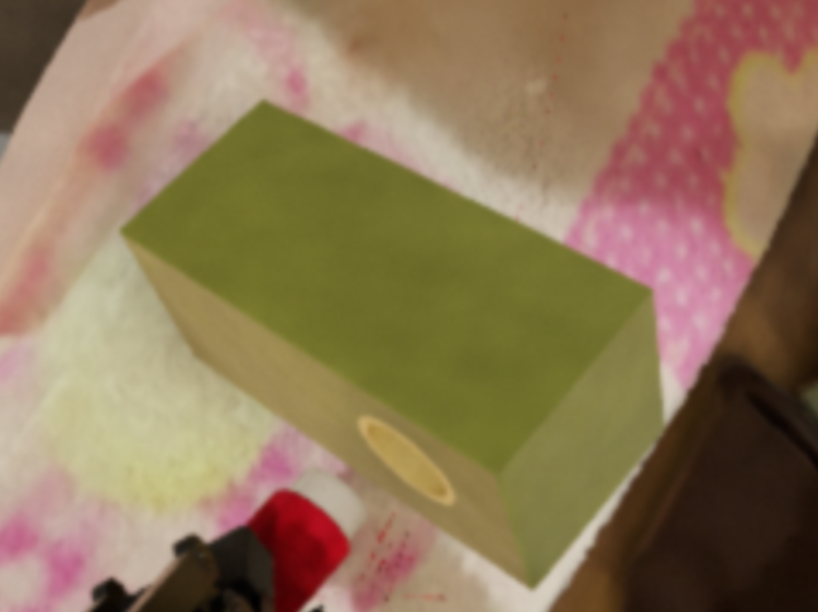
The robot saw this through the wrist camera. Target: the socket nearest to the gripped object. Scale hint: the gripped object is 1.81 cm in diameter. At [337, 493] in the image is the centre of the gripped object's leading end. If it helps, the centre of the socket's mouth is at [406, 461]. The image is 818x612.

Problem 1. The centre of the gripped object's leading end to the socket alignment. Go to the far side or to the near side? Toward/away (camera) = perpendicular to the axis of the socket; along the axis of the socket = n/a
Near side
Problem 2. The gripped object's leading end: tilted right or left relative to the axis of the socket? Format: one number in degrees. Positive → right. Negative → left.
-2
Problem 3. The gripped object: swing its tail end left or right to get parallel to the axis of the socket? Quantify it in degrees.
2° left
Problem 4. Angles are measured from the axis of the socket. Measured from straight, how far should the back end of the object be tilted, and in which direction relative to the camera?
9°, away from the camera
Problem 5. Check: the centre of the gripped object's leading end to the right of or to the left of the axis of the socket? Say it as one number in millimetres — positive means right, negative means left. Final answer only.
-5.2
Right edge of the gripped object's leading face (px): [366, 519]
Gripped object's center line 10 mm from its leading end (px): [303, 532]
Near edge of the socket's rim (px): [416, 450]
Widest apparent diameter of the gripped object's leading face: 78 px
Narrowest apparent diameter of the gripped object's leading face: 27 px
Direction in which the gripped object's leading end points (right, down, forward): [0.61, -0.64, 0.47]
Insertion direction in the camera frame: [0.66, -0.67, 0.33]
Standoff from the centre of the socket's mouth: 10.5 mm
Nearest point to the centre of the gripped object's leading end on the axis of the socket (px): [367, 503]
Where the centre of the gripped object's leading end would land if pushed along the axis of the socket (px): [374, 453]
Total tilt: 9°
